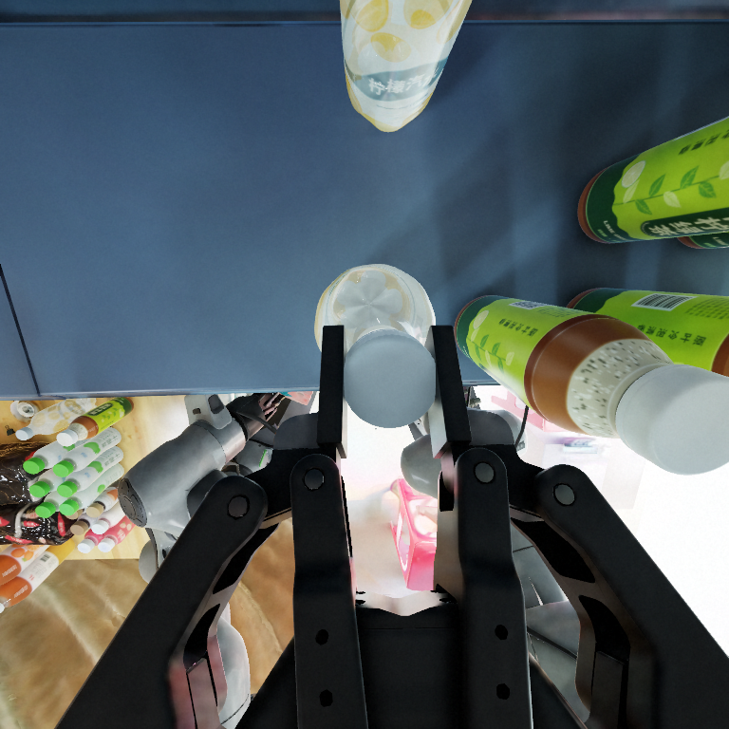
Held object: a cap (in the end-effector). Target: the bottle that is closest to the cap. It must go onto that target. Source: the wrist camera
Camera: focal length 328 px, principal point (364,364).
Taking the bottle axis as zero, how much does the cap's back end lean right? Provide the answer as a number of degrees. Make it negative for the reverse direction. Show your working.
Leading end at (386,372)
10 mm back along its center line: (389,379)
If it were straight, that would be at (389,382)
The difference has a component of 1.0 px right
At about 3.2 px/mm, that's 1.0 / 3.2 = 0.3 mm
Its back end leans asin(0.3 / 10) = 2° that way, so its leading end points left
So: 2
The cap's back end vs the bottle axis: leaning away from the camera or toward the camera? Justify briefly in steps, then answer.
If it were straight, the cap would be seen about 19° from end-on
It's seen about 14° from end-on
Its back end leans 19 - 14 = 5° toward the camera, so its leading end points away from the camera
So: Toward
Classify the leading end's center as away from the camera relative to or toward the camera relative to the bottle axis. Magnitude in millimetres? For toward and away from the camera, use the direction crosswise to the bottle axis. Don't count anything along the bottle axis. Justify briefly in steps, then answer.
Leading end at (386,372), bottle at (383,360)
Gap along the axis ≈ 4.6 mm
Pushed straight on, it lands at (385,368)
Its miss has a component of 7.9 px away from the camera
Scale that way ≈ 2.69 px/mm
Offset = 7.9 / 2.69 = 2.9 mm
So: 2.9 mm away
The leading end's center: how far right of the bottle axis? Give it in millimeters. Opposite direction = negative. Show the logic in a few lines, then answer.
Leading end at (386,372), bottle at (383,360)
Gap along the axis ≈ 4.6 mm
Pushed straight on, it lands at (385,368)
Its miss has a component of 0.5 px right
Scale that way ≈ 2.83 px/mm
Offset = 0.5 / 2.83 = 0.2 mm
So: 0.2
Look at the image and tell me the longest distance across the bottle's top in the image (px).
70
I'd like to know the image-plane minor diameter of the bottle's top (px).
67
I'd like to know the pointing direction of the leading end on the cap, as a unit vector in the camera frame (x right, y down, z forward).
[-0.02, -0.21, 0.98]
